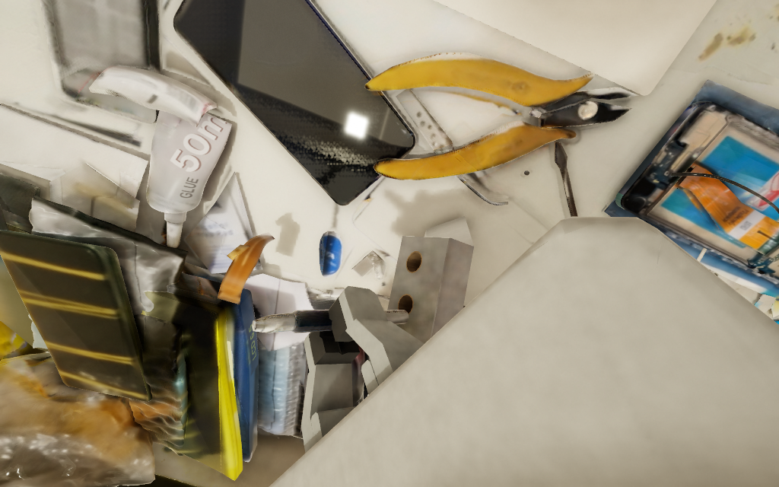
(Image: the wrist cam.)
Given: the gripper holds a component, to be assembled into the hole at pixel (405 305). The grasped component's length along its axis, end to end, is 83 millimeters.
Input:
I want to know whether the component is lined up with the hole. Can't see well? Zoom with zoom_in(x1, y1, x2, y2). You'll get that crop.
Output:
zoom_in(370, 280, 470, 380)
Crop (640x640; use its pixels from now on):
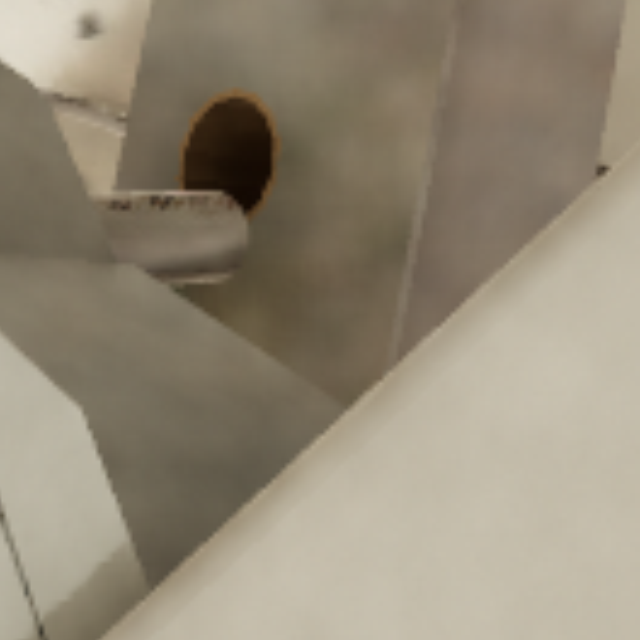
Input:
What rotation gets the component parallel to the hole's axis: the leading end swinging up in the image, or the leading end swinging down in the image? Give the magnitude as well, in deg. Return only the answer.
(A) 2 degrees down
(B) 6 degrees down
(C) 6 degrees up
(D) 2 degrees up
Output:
B
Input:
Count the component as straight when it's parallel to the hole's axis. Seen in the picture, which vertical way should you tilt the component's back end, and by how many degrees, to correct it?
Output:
Up, 6°
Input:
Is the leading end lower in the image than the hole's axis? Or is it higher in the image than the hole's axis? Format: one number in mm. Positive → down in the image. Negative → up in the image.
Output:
6.6
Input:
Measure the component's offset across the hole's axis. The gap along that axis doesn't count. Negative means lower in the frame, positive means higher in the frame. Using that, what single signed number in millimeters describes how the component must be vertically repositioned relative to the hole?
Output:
+6.6 mm
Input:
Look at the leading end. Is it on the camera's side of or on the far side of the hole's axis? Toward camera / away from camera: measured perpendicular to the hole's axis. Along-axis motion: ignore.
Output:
camera's side
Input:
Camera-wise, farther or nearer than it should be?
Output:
Nearer
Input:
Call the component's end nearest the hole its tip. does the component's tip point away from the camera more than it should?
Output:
yes
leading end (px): [223, 235]
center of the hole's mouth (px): [226, 161]
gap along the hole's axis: 11.4 mm
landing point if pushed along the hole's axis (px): [314, 245]
